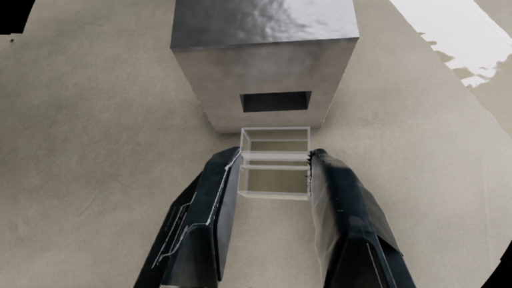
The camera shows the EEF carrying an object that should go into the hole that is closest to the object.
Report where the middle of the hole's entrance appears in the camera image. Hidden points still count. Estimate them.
(275, 102)
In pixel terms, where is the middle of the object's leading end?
(277, 133)
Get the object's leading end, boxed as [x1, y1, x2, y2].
[241, 126, 310, 139]
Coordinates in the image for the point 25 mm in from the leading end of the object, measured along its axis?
(274, 189)
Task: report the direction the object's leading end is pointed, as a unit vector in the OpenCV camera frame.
[0.07, -0.95, 0.31]
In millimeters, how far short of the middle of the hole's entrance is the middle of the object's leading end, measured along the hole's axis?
13 mm
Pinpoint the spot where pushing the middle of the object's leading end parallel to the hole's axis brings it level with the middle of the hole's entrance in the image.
(275, 107)
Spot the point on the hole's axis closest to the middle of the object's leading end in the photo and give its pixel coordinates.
(276, 129)
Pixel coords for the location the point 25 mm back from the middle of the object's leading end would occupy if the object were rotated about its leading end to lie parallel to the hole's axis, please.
(279, 189)
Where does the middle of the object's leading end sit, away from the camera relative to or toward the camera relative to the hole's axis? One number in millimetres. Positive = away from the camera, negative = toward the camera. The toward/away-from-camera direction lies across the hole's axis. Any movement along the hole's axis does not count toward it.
5
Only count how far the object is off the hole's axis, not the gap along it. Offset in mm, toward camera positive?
-5 mm
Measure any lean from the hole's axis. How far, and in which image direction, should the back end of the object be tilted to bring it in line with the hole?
4.9° to the right
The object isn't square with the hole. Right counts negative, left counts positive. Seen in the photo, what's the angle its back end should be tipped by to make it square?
-4.9°
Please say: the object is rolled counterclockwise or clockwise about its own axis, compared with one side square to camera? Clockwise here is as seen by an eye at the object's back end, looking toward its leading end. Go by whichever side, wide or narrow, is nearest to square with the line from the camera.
counterclockwise
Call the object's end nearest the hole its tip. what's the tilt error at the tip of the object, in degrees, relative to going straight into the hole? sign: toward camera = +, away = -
+1.6°
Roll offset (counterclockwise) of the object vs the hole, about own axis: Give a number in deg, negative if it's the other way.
7.5
